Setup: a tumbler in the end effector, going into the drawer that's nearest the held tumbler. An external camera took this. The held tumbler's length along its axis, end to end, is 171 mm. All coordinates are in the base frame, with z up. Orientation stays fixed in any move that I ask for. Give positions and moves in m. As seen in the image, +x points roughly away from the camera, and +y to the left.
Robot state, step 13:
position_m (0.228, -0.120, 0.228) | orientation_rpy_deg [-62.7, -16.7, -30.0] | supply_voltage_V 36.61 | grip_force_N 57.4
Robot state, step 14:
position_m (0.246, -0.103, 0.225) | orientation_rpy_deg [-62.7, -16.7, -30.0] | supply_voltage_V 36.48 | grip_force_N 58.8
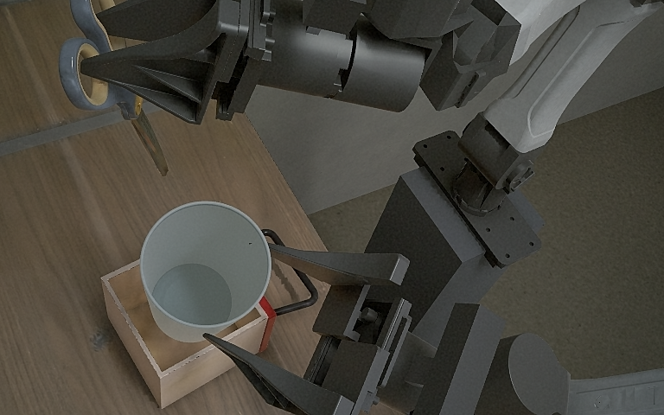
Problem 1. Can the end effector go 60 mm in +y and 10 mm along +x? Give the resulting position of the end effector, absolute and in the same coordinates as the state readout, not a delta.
(0.256, -0.043, 0.225)
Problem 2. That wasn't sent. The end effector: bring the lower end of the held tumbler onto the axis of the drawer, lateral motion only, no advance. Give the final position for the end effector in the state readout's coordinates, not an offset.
(0.256, -0.098, 0.225)
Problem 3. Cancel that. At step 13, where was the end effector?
(0.228, -0.120, 0.228)
